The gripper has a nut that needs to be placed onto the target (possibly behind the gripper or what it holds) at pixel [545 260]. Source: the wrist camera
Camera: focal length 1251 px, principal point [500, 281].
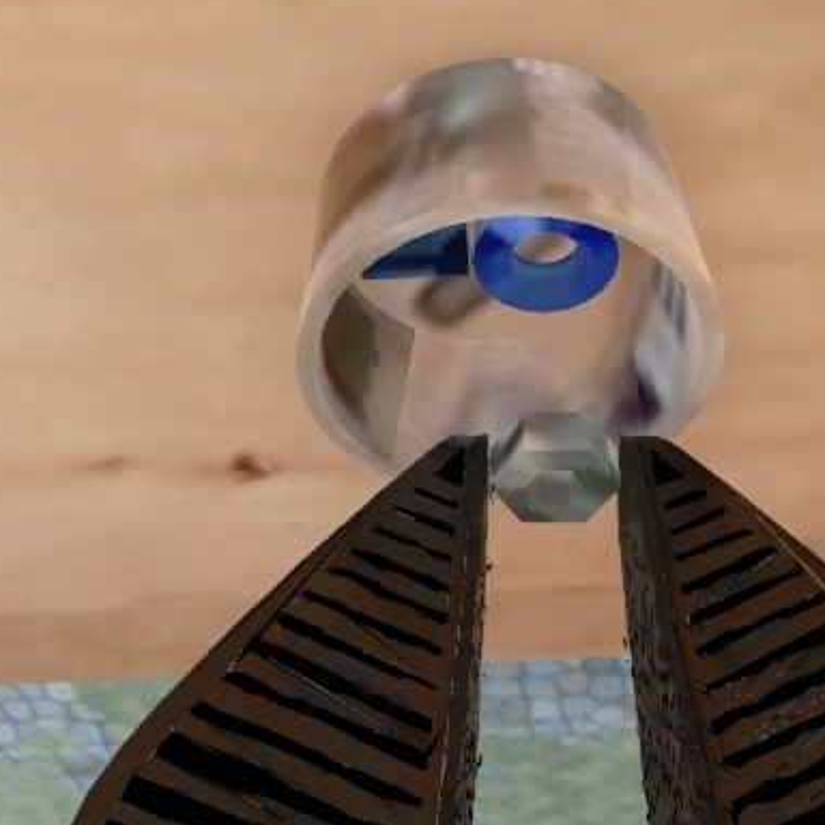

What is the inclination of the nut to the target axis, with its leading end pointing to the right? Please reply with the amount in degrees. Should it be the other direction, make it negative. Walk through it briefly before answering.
Leading end at [553, 449]
10 mm back along its center line: [557, 528]
If it were straight, that would be at [558, 529]
The difference has a component of 1.5 px to the left
At about 10.38 px/mm, that's 1.5 / 10.38 = 0.1 mm
Its tail end leans asin(0.1 / 10) = 1° that way, so its leading end points to the right
So: 1
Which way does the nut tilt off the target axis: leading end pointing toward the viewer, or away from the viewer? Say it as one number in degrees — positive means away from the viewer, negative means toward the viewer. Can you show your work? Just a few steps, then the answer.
If it were straight, the nut would be seen about 50° from end-on
It's seen about 49° from end-on
Its tail end leans 50 - 49 = 1° toward the viewer, so its leading end points away from the viewer
So: 1
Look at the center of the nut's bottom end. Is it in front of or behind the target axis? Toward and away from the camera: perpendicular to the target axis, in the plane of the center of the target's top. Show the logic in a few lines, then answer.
Leading end at [553, 449], target at [545, 260]
Gap along the axis ≈ 19.1 mm
Pushed straight on, it lands at [546, 319]
Its miss has a component of 59.1 px away from the viewer
Scale that way ≈ 6.6 px/mm
Offset = 59.1 / 6.6 = 9.0 mm
So: behind
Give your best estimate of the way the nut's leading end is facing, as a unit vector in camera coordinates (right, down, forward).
[0.00, -0.66, 0.75]
